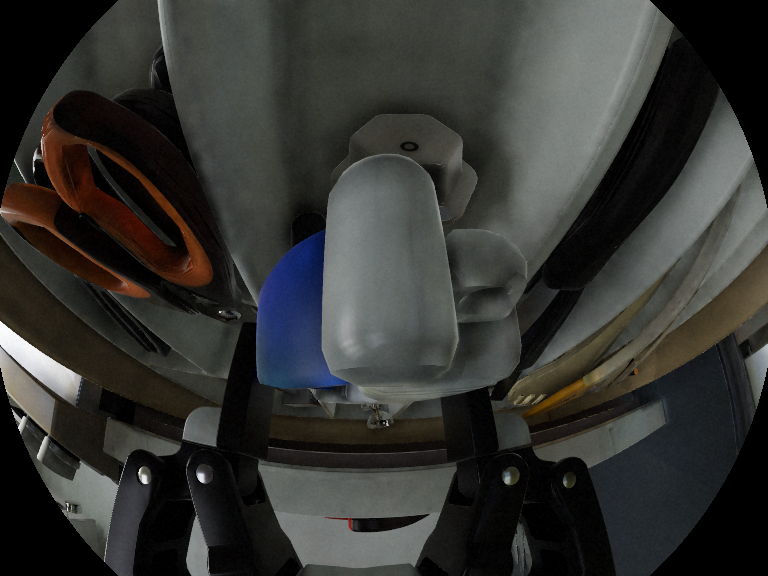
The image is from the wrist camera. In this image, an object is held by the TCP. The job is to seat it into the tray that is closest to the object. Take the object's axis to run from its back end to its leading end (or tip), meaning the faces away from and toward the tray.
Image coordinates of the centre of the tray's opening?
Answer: (380, 306)
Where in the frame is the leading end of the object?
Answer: (357, 330)
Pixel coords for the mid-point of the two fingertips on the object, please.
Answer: (358, 332)
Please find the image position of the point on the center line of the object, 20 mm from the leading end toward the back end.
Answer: (355, 391)
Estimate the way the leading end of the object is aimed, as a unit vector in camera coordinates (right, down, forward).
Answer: [0.00, -0.90, 0.44]
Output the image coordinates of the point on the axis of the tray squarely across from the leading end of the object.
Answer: (381, 336)
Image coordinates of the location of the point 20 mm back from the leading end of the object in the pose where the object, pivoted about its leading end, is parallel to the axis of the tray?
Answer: (356, 389)
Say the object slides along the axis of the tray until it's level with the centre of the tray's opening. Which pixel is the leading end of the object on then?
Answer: (358, 299)
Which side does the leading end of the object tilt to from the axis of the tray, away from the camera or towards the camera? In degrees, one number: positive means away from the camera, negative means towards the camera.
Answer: -8.4
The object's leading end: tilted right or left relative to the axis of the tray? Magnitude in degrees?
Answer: Right, 1.3°
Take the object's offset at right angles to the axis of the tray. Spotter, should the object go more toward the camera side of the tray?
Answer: No
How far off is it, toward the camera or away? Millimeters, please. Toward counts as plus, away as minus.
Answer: +4.9 mm
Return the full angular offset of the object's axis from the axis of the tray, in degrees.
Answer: 8.5°
